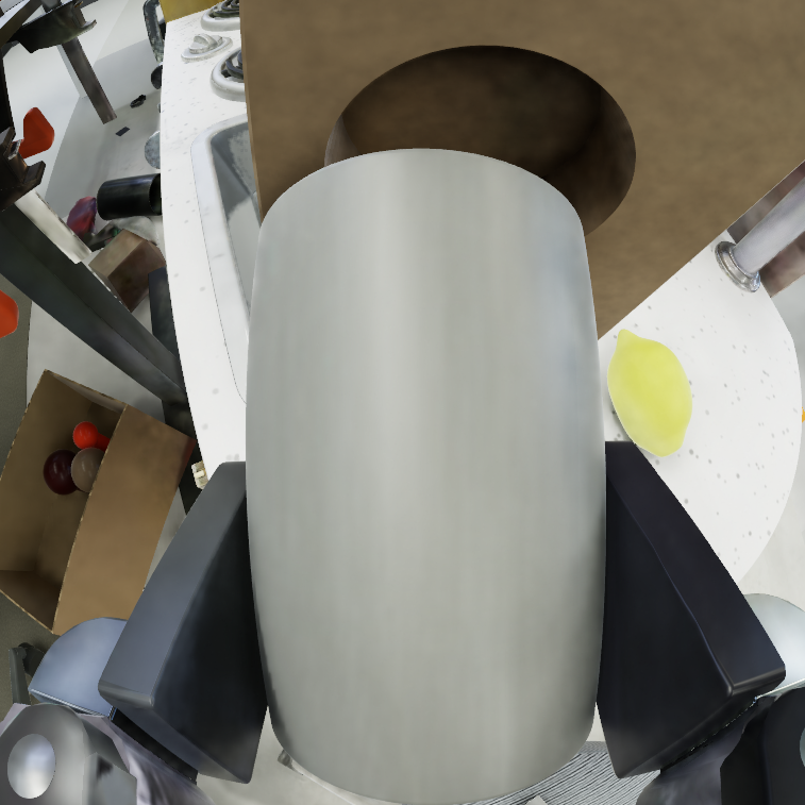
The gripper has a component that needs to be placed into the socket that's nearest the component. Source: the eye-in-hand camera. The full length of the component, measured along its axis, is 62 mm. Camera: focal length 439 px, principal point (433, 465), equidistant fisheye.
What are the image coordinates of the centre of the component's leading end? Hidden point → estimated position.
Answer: (420, 244)

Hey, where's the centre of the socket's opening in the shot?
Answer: (482, 178)

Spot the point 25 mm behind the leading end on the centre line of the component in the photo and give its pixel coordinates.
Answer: (424, 426)

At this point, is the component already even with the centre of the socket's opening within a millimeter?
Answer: no

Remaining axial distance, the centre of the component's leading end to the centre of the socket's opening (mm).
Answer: 10.3 mm

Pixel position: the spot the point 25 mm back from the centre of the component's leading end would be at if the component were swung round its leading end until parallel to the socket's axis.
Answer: (421, 417)

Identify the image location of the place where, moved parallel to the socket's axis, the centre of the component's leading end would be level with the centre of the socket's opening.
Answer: (420, 195)

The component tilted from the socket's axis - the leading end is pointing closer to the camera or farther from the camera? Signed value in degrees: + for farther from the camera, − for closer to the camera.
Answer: -11

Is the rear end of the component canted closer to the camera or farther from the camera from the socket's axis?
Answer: farther

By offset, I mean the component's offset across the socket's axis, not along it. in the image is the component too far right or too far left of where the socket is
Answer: too far left

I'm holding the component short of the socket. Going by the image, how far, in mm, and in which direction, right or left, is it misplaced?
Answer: 9.2 mm, left

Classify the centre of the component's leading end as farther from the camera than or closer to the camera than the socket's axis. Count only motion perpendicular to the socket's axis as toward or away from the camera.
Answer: farther
